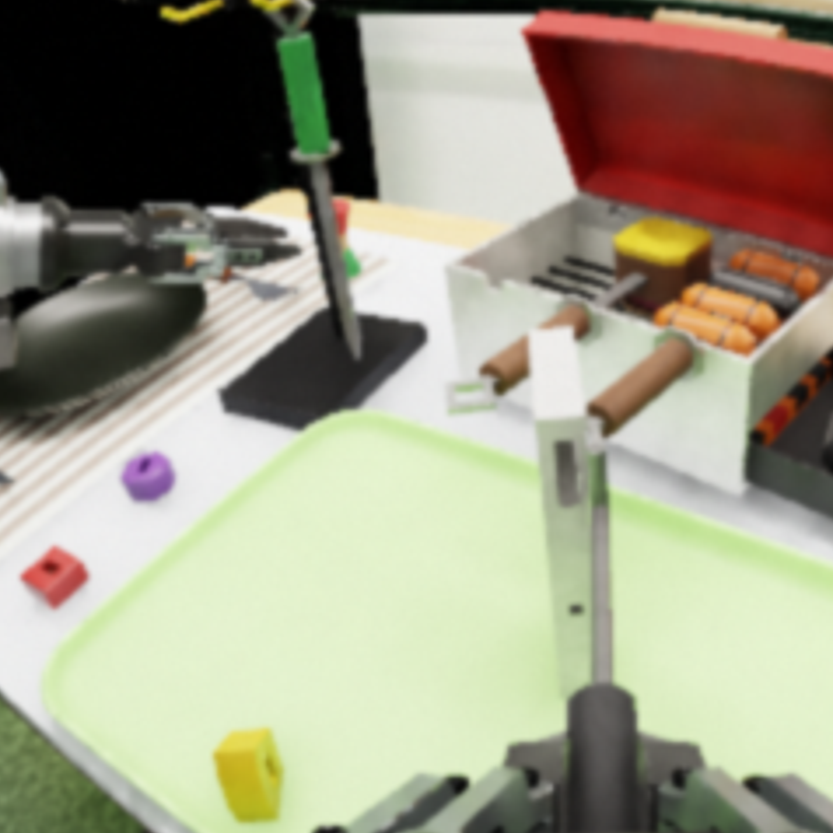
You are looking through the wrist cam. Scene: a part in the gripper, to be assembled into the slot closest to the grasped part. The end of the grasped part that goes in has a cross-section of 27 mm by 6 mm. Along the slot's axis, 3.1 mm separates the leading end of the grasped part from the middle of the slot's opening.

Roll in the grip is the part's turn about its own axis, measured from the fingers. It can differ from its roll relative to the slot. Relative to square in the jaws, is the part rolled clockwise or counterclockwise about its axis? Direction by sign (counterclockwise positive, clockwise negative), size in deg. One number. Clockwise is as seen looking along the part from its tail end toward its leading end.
4
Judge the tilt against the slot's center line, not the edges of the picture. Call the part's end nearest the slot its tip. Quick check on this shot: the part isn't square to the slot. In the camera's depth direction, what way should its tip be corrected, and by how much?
Toward the camera, 5°
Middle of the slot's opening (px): [567, 474]
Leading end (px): [598, 477]
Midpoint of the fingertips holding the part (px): [601, 741]
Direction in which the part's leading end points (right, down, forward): [0.04, -0.64, 0.77]
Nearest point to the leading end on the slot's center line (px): [568, 480]
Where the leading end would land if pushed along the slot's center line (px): [597, 471]
